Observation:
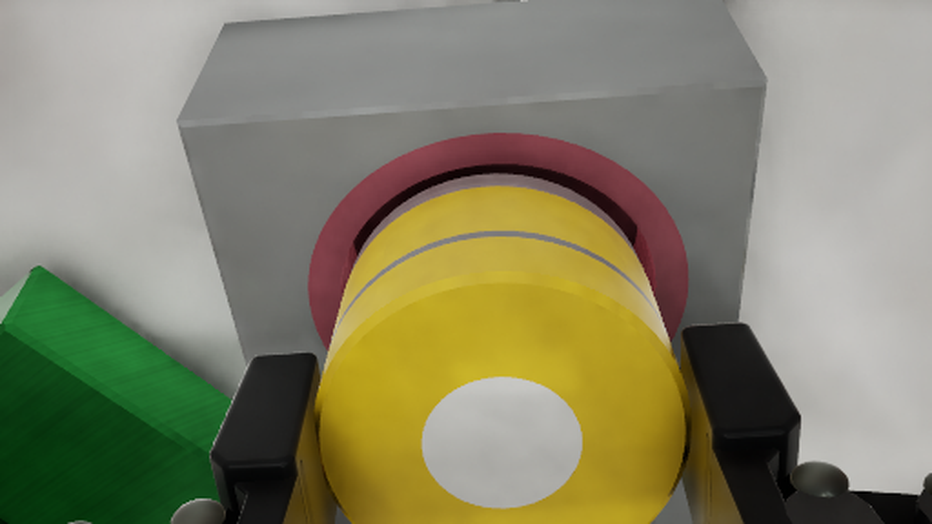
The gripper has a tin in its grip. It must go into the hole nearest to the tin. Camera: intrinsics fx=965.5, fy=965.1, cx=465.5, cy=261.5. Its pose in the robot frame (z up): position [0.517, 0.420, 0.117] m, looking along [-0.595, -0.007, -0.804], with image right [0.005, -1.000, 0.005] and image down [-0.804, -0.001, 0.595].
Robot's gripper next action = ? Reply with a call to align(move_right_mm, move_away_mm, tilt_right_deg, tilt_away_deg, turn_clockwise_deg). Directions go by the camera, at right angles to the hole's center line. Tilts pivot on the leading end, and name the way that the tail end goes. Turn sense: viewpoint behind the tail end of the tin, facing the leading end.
align(0.3, 3.5, 0, 11, 0)

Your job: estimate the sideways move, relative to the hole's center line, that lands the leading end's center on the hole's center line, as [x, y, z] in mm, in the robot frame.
[-3.5, -0.5, 0.0]

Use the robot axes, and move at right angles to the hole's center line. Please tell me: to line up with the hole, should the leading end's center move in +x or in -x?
-x

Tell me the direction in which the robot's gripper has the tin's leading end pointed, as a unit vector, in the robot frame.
[-0.19, -0.01, -0.98]
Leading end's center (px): (496, 314)
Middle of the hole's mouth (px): (498, 299)
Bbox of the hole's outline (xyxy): [340, 165, 656, 410]
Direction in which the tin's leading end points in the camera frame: [0.01, -0.44, 0.90]
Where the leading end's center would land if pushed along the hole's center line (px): (494, 278)
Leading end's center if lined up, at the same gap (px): (499, 335)
